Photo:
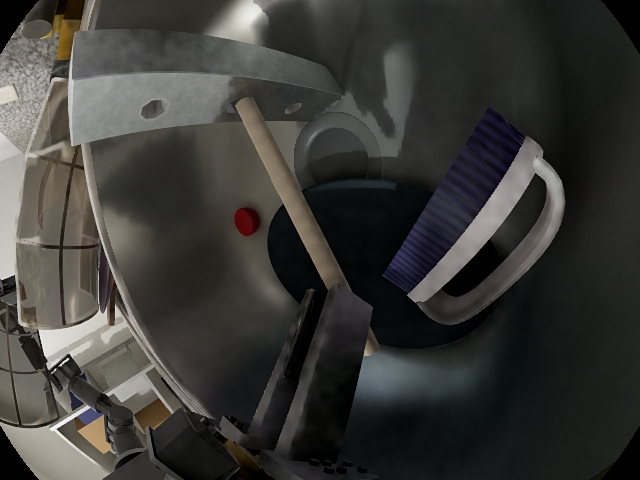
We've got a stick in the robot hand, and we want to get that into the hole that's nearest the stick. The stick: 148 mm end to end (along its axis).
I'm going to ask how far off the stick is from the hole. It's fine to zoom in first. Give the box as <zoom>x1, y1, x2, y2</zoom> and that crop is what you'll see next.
<zoom>200, 50, 300, 150</zoom>
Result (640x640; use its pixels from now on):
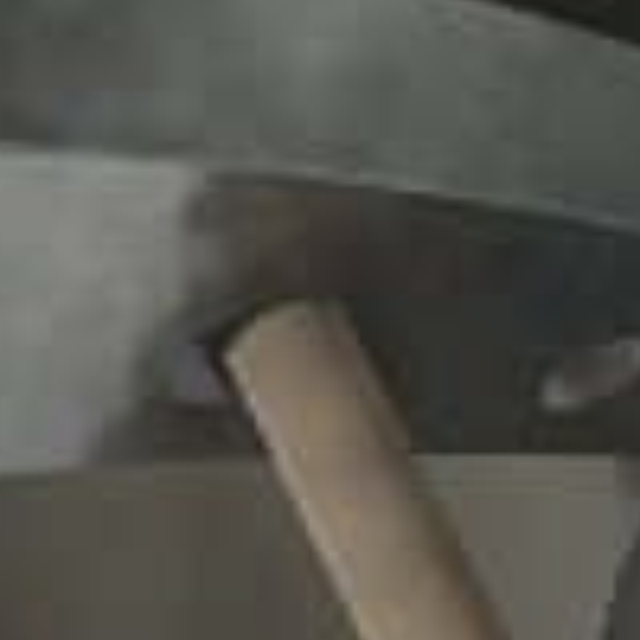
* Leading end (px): (285, 340)
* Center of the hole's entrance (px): (236, 357)
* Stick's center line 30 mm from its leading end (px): (428, 625)
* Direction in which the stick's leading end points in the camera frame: [-0.45, -0.89, -0.05]
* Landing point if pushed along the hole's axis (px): (263, 297)
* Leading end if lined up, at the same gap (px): (257, 399)

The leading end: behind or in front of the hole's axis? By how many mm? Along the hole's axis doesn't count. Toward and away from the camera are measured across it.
In front, 7.0 mm

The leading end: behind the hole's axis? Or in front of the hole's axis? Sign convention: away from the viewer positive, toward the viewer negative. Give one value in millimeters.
-7.0

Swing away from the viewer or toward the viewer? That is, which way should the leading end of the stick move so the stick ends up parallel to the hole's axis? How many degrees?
0 deg
